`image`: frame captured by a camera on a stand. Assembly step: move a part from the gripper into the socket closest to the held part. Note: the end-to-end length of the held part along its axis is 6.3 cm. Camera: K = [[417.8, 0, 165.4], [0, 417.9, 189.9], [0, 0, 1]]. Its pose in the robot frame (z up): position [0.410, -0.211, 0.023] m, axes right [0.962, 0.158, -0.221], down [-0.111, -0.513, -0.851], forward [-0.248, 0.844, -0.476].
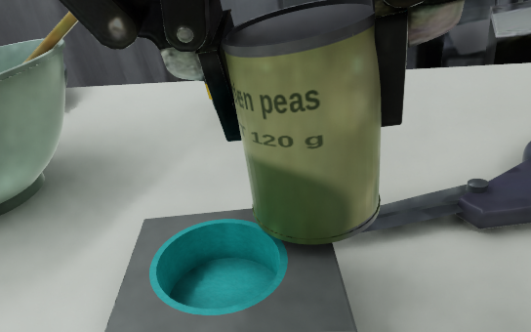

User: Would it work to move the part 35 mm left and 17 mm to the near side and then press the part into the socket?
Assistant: No. Swing the part's top 2 deg right, pivoting on its leading end. Then make that move, and slide it straight in.

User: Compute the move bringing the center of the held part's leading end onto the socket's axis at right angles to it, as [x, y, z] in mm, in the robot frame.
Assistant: [-34.4, -17.9, 0.0]

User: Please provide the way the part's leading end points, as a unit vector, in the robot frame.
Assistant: [0.04, 0.04, -1.00]

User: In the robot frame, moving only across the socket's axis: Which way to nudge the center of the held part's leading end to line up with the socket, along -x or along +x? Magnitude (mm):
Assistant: -x, 34 mm

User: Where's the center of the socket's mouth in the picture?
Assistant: (216,260)

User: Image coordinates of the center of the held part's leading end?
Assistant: (313,203)

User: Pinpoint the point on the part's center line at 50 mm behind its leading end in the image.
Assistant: (298,65)

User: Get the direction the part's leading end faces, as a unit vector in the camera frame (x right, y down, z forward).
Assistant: [0.26, 0.83, 0.50]

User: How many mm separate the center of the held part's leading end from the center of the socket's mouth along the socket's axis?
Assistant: 7 mm

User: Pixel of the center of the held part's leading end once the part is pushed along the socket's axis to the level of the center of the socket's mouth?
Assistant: (314,221)

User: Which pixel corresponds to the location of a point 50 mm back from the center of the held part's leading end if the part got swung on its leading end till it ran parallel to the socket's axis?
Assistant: (303,62)
